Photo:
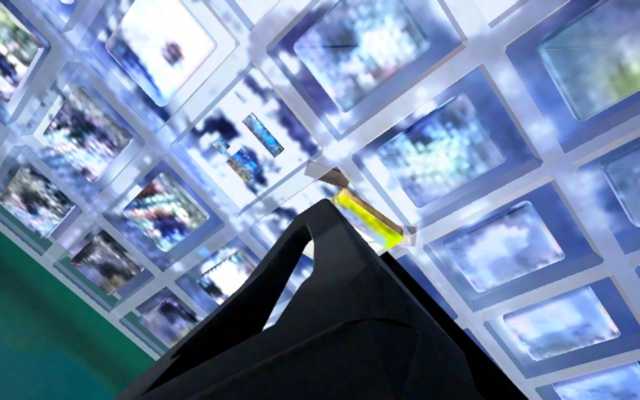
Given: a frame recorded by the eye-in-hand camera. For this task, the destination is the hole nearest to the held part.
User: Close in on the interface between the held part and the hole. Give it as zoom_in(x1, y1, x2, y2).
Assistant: zoom_in(250, 80, 570, 400)
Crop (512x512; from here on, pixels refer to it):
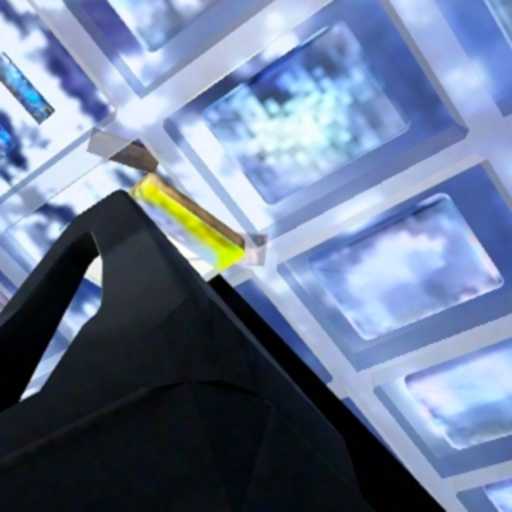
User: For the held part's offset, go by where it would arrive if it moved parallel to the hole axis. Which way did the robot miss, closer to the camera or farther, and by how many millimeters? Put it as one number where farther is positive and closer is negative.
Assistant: -8 mm
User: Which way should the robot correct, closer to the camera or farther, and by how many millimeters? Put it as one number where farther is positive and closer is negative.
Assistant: +8 mm
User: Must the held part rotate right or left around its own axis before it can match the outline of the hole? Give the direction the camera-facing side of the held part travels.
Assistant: right
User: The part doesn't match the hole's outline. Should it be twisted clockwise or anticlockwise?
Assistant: clockwise
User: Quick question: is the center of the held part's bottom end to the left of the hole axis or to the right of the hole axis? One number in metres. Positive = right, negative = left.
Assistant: 0.009
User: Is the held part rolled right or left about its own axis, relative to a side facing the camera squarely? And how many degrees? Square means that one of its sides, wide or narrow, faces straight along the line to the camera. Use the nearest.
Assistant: right, 30 degrees
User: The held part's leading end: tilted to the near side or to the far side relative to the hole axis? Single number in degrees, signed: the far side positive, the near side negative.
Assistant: -11
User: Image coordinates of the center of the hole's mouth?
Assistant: [110, 248]
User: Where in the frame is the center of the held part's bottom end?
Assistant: [152, 243]
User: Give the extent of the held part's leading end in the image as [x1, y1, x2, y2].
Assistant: [66, 167, 248, 305]
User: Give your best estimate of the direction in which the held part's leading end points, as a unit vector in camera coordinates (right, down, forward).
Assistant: [0.20, -0.62, 0.76]
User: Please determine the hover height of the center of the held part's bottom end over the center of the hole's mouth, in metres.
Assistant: 0.005 m
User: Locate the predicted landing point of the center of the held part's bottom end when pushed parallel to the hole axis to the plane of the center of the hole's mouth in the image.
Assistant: [155, 231]
